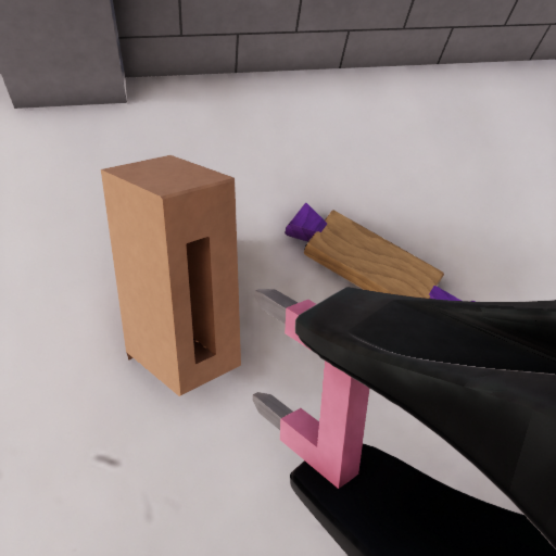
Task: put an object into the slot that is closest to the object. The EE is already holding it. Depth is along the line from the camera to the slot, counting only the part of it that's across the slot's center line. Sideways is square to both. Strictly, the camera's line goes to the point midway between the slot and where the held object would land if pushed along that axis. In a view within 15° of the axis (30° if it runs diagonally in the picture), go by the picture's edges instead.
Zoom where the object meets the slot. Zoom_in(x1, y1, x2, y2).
zoom_in(90, 200, 350, 460)
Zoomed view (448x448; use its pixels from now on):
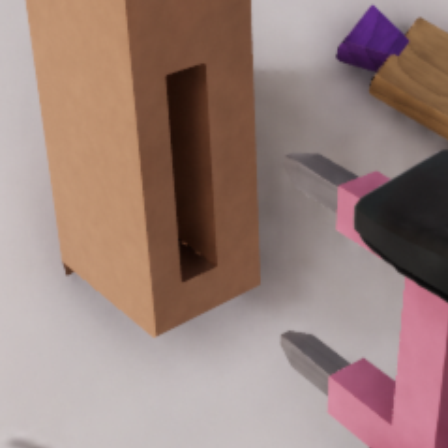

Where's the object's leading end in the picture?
(286, 252)

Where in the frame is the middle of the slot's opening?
(193, 177)

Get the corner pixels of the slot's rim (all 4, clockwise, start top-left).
(165, 75), (205, 62), (217, 266), (181, 283)

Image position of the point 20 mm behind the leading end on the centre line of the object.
(366, 308)

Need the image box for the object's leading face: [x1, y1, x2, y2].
[277, 148, 296, 346]

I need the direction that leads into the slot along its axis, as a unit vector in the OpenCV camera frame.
[-0.67, -0.34, 0.66]

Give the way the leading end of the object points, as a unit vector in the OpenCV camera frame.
[-0.65, -0.36, 0.67]

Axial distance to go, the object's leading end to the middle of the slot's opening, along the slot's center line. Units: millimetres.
29.0 mm

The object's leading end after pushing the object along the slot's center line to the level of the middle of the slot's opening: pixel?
(187, 189)

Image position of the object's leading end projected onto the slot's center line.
(292, 238)

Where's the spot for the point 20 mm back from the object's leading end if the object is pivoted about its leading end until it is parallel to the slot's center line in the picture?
(368, 304)

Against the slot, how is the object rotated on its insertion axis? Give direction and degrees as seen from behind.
Clockwise 2°

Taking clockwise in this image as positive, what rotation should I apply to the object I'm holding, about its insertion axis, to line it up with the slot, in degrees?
-2°

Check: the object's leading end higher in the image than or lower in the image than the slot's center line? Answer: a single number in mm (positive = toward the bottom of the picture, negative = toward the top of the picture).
2.5

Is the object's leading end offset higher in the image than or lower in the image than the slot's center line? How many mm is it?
2.5 mm lower

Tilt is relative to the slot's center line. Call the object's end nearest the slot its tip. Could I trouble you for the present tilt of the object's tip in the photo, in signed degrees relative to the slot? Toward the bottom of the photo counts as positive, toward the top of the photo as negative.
-2°

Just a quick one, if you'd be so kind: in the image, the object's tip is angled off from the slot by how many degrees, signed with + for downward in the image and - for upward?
-2°

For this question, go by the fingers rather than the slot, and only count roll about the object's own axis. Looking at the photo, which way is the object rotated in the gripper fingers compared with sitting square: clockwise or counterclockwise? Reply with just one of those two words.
clockwise

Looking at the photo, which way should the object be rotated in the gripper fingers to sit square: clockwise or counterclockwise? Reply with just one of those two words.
counterclockwise
